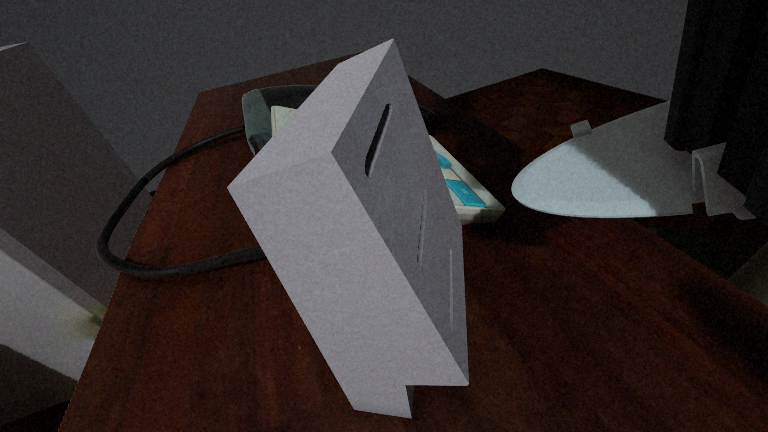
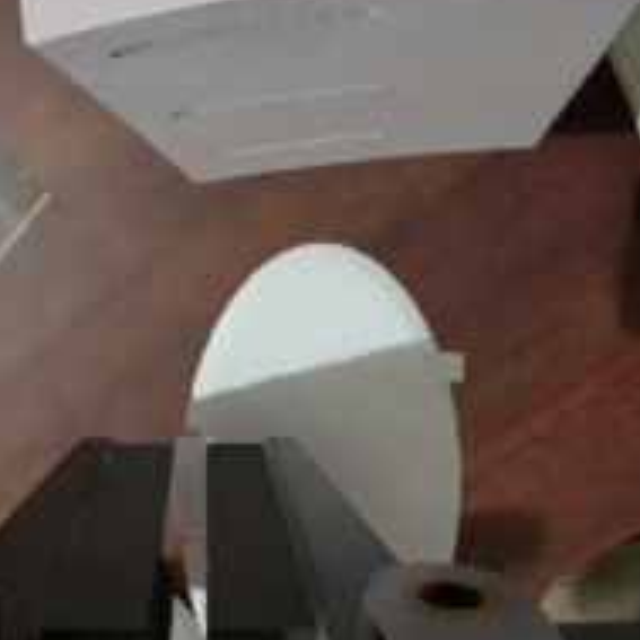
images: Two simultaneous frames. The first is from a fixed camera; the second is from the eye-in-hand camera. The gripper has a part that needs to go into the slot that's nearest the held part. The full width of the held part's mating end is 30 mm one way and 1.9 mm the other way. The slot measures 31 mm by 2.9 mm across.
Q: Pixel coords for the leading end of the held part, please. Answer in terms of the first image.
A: (511, 189)
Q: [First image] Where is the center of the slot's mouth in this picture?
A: (422, 223)
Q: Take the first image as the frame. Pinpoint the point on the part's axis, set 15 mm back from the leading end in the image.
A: (584, 170)
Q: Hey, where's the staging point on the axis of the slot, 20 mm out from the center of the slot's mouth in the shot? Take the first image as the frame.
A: (502, 207)
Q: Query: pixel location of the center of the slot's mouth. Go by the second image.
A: (274, 98)
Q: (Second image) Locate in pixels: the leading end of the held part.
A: (324, 243)
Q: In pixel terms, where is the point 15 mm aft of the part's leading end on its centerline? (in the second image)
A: (323, 349)
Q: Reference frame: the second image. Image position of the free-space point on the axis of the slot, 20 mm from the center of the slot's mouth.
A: (292, 229)
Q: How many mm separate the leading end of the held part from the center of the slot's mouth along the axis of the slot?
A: 22.8 mm
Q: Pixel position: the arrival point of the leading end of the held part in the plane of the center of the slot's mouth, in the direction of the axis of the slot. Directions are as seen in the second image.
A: (302, 90)
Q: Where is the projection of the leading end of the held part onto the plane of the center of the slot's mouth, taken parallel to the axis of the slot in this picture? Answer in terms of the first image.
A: (422, 209)
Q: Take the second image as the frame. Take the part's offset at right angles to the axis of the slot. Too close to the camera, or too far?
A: Too close.
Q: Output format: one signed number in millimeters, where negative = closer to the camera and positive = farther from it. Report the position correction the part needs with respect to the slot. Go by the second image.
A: 1.7
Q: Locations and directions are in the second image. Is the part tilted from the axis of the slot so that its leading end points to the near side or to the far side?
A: far side
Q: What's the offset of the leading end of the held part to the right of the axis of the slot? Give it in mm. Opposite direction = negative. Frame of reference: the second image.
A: +4.2
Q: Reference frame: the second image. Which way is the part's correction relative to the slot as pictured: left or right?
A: Left
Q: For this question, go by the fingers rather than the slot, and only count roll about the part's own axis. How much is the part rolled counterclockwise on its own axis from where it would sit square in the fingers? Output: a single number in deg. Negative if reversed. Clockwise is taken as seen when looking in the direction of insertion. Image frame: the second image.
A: +7
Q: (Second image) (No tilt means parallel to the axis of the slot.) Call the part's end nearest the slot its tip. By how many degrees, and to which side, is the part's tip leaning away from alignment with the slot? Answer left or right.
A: 7 degrees, right
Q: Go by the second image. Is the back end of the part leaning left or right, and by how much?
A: Left, 7°
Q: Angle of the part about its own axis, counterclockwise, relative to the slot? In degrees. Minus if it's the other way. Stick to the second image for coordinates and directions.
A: -6
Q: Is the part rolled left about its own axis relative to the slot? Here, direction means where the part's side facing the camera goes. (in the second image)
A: no
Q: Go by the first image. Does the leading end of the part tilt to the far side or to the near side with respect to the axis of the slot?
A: far side
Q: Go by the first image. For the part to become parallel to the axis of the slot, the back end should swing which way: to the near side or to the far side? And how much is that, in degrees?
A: 10° to the far side
